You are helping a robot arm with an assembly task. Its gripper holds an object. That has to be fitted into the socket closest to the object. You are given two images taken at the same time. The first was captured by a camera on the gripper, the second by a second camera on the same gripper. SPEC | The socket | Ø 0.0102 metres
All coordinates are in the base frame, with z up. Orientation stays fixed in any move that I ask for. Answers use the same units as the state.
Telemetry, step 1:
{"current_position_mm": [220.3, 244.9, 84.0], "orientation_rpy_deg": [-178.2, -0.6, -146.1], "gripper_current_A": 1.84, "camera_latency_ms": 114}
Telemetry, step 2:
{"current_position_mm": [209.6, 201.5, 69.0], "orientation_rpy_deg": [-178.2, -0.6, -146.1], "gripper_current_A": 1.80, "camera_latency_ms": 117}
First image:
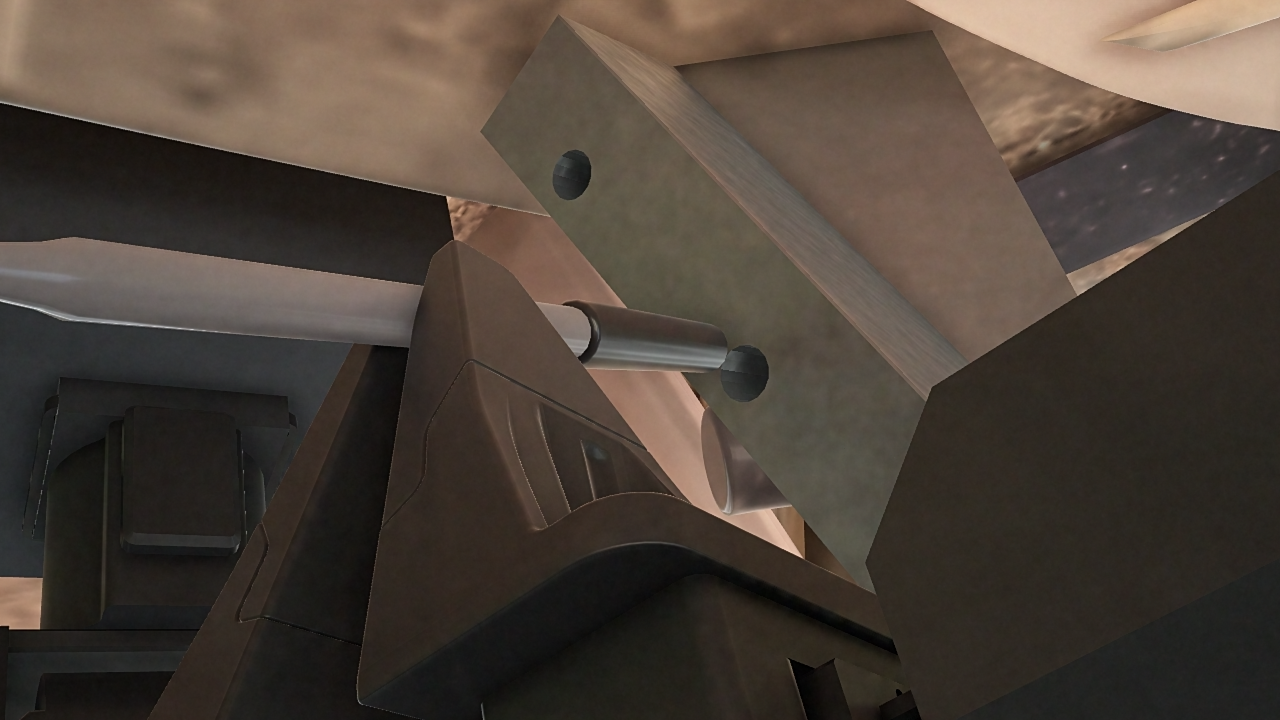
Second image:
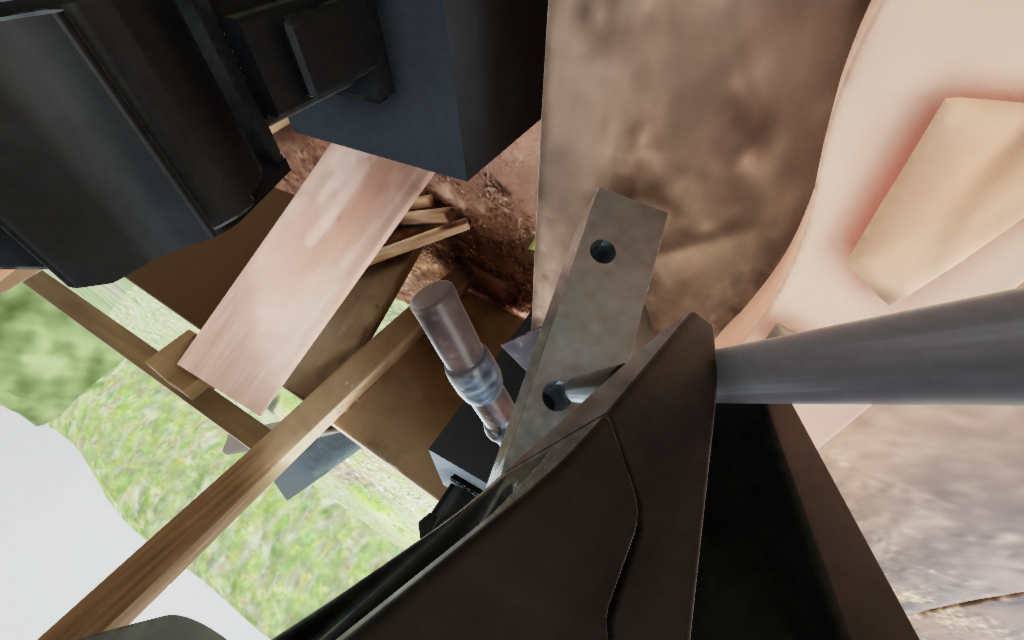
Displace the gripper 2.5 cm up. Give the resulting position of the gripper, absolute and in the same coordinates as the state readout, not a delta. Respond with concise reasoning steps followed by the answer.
Now at [209.6, 201.5, 69.0]
Move by [0.0, 0.0, 25.0]
x: 209.6 + 0.0 = 209.6
y: 201.5 + 0.0 = 201.5
z: 69.0 + 25.0 = 94.0
=> [209.6, 201.5, 94.0]

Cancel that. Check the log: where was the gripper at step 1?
[220.3, 244.9, 84.0]
